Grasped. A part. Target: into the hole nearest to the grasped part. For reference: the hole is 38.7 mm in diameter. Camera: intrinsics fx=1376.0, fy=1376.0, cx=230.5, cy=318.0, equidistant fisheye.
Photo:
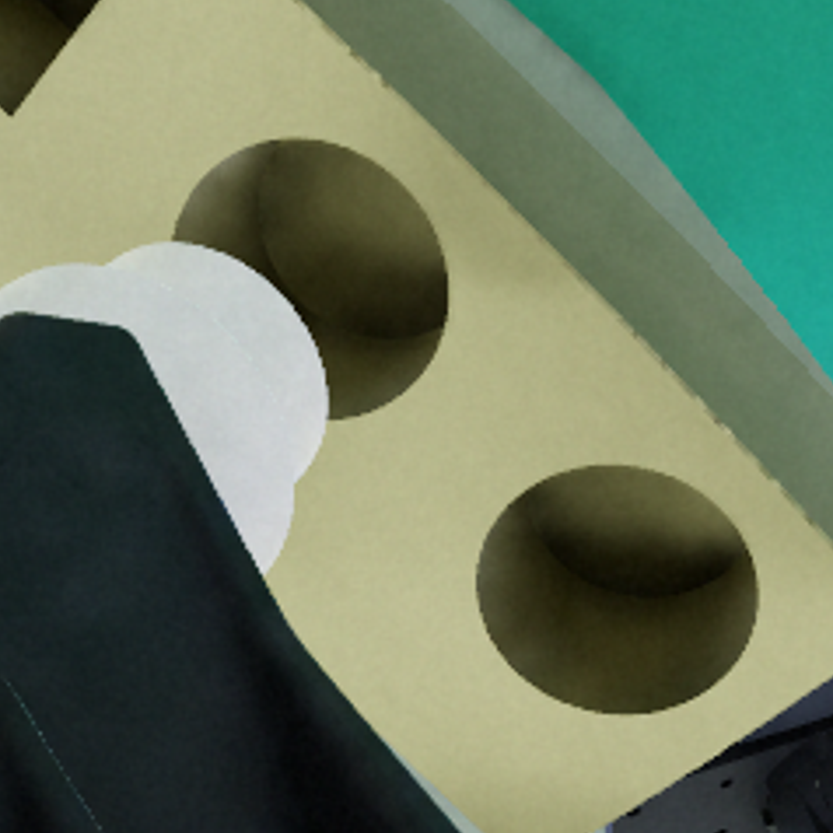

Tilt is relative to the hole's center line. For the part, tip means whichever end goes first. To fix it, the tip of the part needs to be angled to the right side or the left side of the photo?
It needs to be angled to the left side.
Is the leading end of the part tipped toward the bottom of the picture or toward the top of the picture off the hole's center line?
Up
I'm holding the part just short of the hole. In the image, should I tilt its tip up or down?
Down
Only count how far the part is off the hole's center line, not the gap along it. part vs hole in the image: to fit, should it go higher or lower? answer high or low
low
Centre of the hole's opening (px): (304, 283)
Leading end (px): (198, 375)
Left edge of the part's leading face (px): (78, 351)
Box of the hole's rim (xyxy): [170, 138, 449, 420]
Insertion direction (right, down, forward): [0.38, -0.31, 0.87]
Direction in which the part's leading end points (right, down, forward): [0.45, -0.37, 0.81]
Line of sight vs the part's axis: 38°
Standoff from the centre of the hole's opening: 38.6 mm
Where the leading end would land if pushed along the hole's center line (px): (316, 271)
